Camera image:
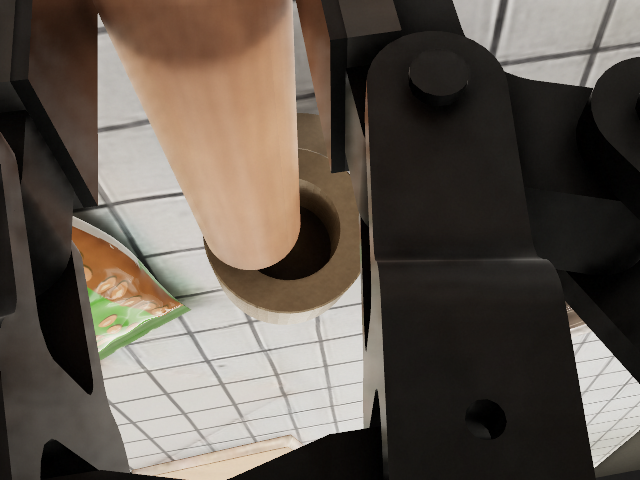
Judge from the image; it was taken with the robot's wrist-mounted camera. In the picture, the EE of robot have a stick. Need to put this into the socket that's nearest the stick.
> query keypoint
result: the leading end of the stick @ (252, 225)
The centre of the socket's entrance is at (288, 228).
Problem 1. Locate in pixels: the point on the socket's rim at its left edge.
(235, 227)
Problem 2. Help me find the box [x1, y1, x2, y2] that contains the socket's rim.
[235, 177, 340, 280]
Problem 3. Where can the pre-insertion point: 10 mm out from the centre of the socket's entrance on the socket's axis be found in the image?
(289, 220)
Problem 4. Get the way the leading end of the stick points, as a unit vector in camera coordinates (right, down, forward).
[-0.01, 0.28, 0.96]
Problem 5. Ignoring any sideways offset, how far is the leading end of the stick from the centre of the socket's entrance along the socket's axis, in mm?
Hard to tell when looking along the axis: roughly 0 to 15 mm. A look from the side would help.
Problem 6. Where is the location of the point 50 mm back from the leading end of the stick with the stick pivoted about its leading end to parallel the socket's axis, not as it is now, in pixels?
(247, 176)
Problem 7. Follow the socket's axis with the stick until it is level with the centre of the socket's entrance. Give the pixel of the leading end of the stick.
(252, 228)
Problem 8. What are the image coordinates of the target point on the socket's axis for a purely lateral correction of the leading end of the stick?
(288, 224)
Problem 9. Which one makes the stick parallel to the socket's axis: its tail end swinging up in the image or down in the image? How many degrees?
Down, 6°
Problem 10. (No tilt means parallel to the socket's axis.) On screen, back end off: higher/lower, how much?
Higher, 6°
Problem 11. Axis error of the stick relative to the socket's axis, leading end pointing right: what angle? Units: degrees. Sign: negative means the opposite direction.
3
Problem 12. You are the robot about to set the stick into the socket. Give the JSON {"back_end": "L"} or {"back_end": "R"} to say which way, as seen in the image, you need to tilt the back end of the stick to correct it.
{"back_end": "R"}
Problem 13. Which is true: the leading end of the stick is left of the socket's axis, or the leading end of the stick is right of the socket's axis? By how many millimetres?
Left, 10 mm
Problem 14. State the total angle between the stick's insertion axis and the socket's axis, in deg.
7°
